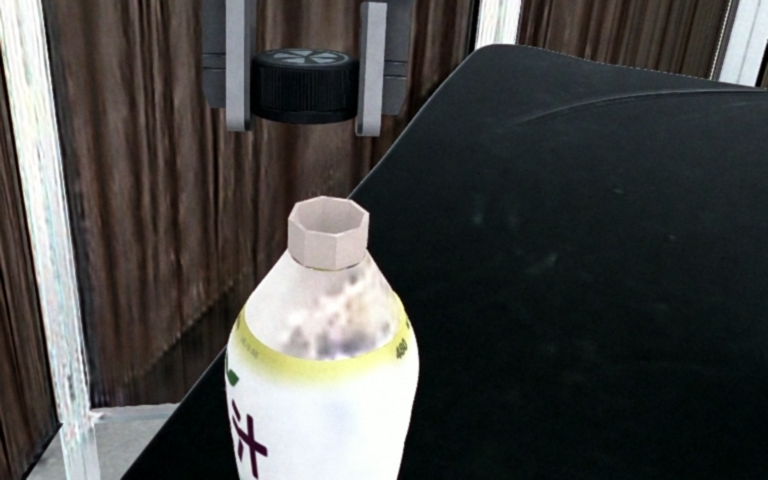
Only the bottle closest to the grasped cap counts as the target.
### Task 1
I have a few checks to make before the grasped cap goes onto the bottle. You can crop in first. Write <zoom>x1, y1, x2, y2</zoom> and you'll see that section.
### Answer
<zoom>160, 20, 440, 300</zoom>
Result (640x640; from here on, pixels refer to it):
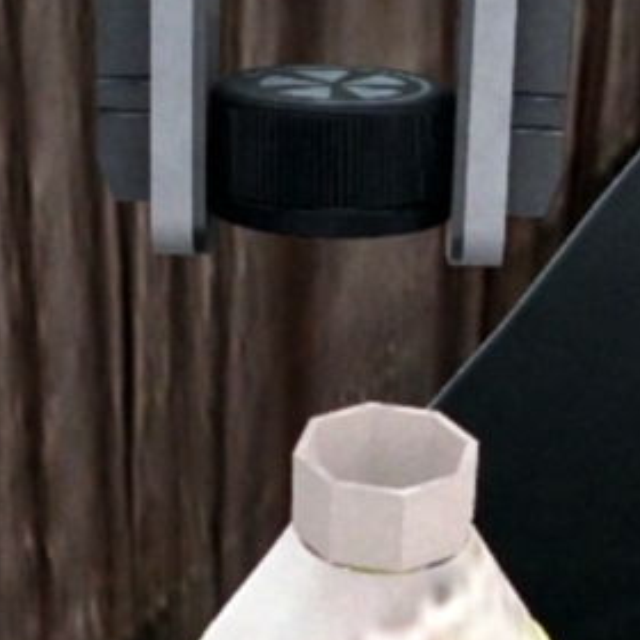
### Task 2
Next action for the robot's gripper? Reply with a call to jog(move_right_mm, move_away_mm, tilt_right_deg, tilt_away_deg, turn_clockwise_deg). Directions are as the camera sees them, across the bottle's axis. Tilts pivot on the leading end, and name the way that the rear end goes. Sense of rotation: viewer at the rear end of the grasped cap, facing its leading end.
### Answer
jog(8.2, -0.3, 1, -10, 0)
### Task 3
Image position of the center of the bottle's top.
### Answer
(387, 446)
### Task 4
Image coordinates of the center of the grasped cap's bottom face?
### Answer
(332, 208)
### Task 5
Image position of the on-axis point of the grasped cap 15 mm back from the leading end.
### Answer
(333, 93)
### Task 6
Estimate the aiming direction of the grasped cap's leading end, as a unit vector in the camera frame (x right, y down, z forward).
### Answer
[-0.04, 0.93, 0.37]
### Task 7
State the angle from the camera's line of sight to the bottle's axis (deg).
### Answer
60°
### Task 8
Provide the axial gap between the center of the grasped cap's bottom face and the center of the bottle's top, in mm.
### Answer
35.2 mm
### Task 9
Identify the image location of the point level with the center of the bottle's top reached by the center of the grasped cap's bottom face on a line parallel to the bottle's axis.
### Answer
(328, 443)
